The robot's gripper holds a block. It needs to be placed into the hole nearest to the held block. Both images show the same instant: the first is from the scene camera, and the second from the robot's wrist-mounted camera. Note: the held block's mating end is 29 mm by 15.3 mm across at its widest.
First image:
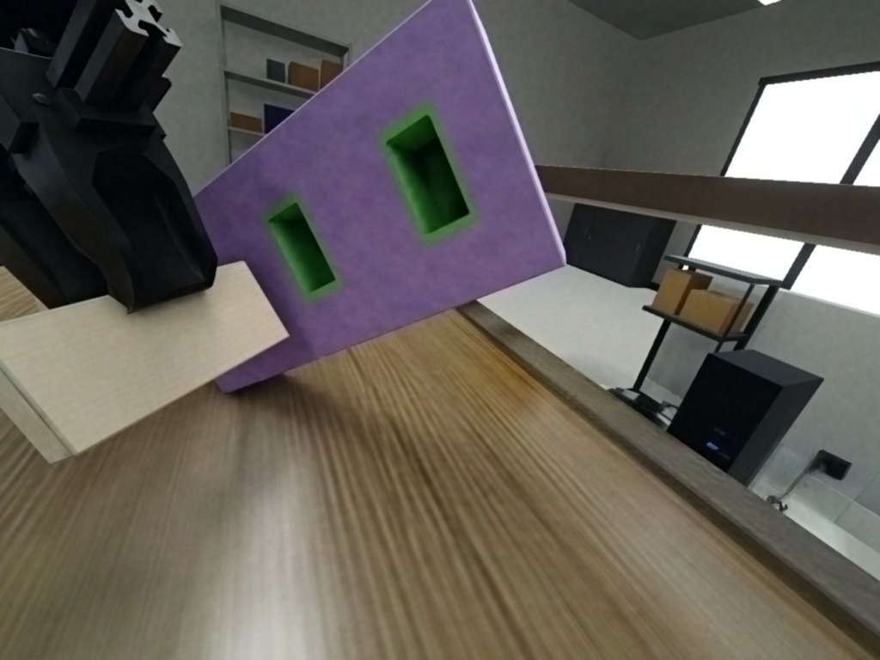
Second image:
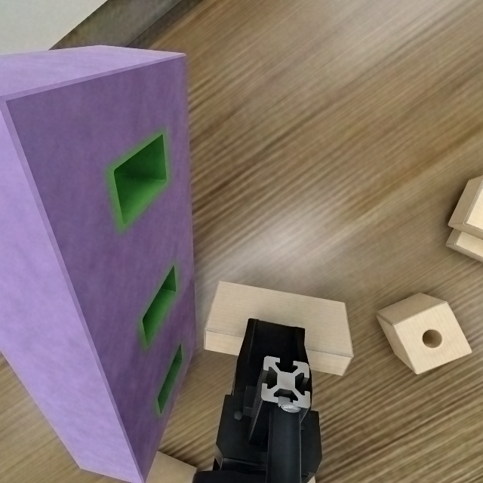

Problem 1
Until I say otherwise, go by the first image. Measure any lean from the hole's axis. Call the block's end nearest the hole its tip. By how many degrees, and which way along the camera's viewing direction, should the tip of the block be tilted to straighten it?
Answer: 2° away from the camera
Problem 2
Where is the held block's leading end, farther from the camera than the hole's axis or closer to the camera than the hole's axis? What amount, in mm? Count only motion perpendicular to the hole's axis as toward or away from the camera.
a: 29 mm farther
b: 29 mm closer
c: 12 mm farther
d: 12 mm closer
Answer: c
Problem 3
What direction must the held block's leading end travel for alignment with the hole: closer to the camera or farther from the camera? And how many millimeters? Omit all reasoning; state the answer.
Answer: 12 mm closer
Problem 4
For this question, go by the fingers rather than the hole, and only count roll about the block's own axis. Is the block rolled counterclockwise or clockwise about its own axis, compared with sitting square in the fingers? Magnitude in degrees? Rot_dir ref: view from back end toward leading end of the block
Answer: 2° clockwise
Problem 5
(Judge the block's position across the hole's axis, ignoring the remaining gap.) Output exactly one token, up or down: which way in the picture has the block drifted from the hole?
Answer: down
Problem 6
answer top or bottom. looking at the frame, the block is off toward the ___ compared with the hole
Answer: bottom
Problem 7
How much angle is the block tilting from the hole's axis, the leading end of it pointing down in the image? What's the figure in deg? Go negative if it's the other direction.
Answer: -3
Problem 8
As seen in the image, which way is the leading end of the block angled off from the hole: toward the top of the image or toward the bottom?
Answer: top
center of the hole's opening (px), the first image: (301, 250)
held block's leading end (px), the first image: (255, 305)
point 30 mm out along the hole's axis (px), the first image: (232, 262)
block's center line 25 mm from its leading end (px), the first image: (186, 333)
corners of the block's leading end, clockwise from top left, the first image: (219, 276), (245, 259), (291, 335), (264, 347)
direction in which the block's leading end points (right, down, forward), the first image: [0.33, -0.38, 0.86]
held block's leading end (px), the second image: (211, 313)
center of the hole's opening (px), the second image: (161, 303)
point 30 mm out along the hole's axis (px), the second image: (233, 318)
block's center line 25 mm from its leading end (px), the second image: (264, 323)
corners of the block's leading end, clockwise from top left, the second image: (218, 279), (216, 300), (202, 350), (203, 328)
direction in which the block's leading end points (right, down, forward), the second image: [-0.98, -0.17, 0.05]
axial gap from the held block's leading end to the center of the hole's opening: 17 mm
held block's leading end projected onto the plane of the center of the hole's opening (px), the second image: (174, 306)
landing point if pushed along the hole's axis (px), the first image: (290, 294)
